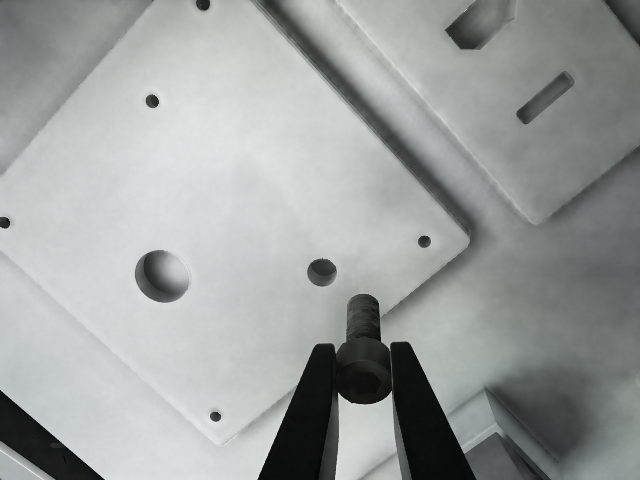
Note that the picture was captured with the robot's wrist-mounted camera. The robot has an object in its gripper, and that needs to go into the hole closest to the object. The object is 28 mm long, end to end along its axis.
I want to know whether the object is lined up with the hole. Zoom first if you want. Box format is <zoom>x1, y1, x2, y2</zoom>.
<zoom>280, 220, 500, 440</zoom>
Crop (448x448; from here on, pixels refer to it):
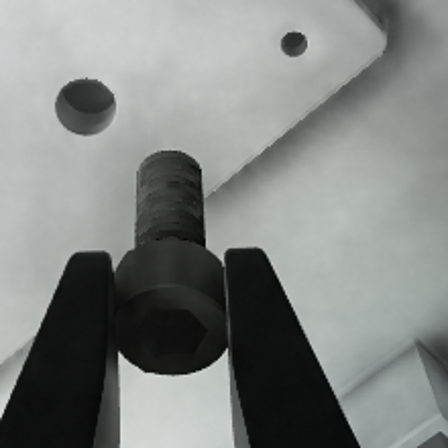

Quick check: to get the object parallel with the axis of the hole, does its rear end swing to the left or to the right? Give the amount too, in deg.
2 degrees left

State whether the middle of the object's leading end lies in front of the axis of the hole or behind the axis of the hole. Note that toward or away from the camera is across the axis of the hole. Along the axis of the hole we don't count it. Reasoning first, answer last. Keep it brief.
Leading end at [169, 174], hole at [86, 107]
Gap along the axis ≈ 27.4 mm
Pushed straight in, it lands at [169, 99]
Its miss has a component of 17.2 px toward the viewer
Scale that way ≈ 6.35 px/mm
Offset = 17.2 / 6.35 = 2.7 mm
Answer: In front

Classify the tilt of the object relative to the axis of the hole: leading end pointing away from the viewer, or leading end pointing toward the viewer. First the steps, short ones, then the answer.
If it were straight, the object would be seen about 23° from end-on
It's seen about 36° from end-on
Its rear end leans 36 - 23 = 13° away from the viewer, so its leading end points toward the viewer
Answer: Toward

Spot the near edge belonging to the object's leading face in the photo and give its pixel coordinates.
[173, 147]

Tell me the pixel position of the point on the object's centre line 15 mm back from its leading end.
[170, 251]

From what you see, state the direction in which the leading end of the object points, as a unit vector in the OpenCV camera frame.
[0.06, -0.49, 0.87]
